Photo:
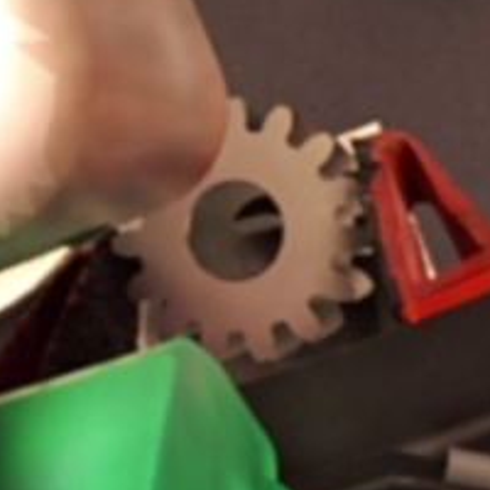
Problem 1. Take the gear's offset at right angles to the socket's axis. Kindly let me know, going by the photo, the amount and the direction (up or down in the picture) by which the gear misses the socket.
Up, 17 mm
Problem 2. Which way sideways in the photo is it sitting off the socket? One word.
right
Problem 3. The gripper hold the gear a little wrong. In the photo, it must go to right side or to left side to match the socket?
Left side
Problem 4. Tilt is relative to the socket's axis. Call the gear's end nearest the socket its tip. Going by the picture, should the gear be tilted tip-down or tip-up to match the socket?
tip-down
